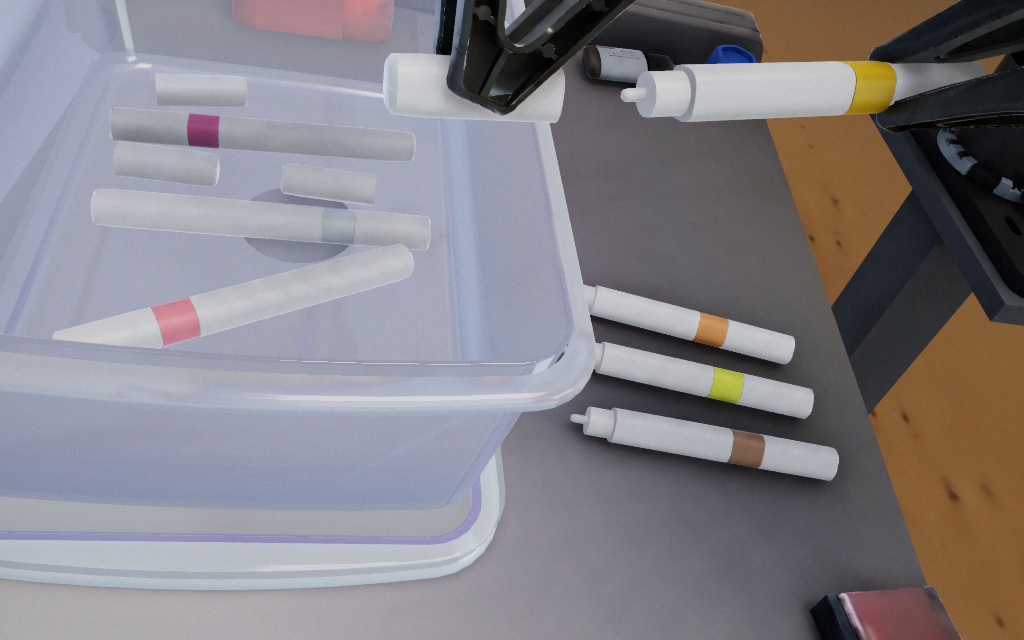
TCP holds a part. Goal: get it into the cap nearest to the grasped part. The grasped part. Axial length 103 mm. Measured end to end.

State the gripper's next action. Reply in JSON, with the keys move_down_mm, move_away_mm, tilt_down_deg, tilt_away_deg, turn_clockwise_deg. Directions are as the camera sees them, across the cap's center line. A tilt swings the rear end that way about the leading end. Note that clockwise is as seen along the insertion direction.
{"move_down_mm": 0.2, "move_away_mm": 0.1, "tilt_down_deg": 4, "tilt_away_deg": -1, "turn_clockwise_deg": 0}
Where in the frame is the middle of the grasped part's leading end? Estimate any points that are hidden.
(621, 95)
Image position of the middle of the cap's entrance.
(553, 92)
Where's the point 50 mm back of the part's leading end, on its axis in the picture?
(803, 89)
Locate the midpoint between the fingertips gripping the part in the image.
(880, 92)
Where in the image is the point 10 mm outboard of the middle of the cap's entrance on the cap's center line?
(594, 94)
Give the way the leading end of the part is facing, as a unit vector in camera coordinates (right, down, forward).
[-0.94, 0.11, -0.32]
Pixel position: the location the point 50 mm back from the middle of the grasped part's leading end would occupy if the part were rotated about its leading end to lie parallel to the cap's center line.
(804, 105)
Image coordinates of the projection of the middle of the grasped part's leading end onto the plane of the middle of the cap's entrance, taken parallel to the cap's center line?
(553, 91)
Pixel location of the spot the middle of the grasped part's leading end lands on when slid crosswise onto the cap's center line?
(621, 96)
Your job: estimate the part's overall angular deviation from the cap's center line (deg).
4.5°
